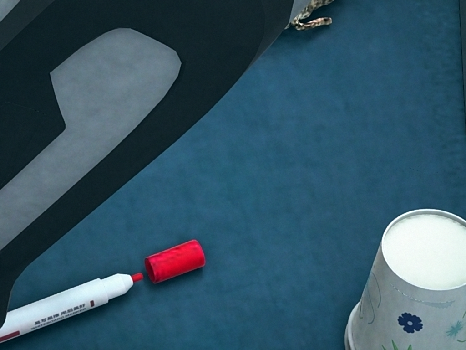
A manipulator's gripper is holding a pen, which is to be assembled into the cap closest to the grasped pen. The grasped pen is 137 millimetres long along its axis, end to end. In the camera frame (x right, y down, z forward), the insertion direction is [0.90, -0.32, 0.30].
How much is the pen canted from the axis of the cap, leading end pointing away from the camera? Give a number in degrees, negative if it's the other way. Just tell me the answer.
1
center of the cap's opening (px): (149, 271)
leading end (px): (142, 275)
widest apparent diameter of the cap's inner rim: 24 px
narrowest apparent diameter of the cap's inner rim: 6 px
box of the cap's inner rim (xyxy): [145, 259, 154, 282]
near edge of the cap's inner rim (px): (152, 270)
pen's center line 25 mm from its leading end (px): (101, 290)
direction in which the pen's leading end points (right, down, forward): [0.89, -0.32, 0.32]
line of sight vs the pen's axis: 76°
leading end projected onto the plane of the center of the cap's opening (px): (151, 272)
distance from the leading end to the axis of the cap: 2.7 mm
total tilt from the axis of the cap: 1°
